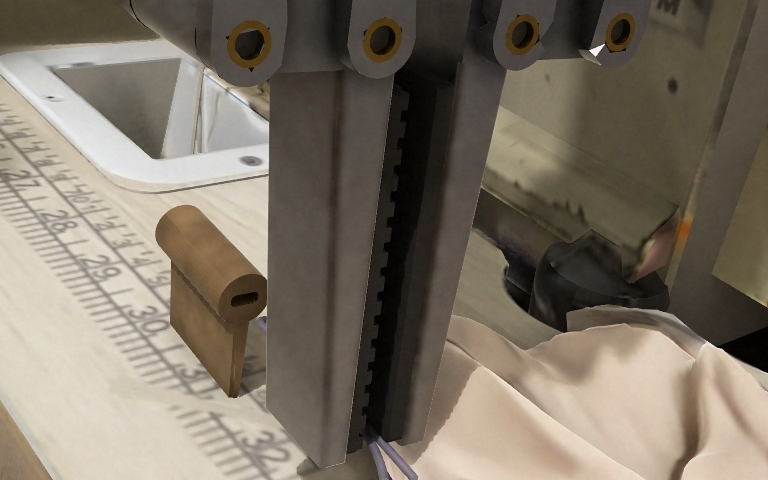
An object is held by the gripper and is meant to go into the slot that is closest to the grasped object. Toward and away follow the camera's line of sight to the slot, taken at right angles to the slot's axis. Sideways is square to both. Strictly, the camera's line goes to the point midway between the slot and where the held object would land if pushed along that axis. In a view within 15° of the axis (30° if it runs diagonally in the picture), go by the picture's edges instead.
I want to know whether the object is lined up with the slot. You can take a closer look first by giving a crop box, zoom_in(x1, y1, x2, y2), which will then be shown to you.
zoom_in(210, 250, 310, 350)
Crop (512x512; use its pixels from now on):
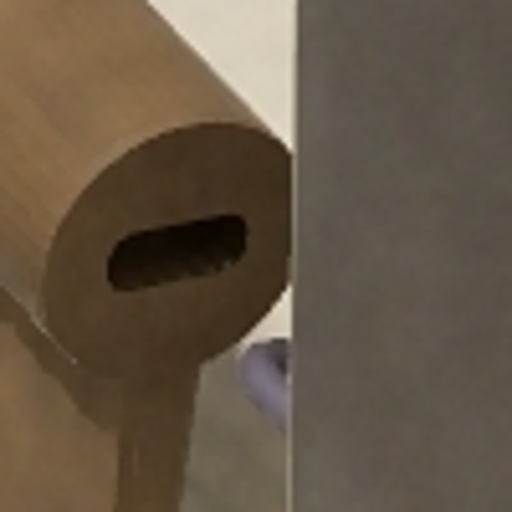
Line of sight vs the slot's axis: 43 degrees
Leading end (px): (270, 346)
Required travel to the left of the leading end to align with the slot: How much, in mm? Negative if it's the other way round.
0
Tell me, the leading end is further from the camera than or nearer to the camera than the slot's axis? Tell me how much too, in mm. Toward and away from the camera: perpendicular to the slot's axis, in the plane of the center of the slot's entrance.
2 mm further
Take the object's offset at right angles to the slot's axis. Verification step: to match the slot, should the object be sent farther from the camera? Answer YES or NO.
NO
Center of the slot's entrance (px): (178, 252)
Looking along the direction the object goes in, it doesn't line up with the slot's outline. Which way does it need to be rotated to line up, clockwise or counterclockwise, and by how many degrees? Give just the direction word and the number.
counterclockwise 8
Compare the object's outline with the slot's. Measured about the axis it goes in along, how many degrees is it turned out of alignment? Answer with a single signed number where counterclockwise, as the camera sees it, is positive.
-8 degrees
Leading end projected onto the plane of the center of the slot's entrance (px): (205, 275)
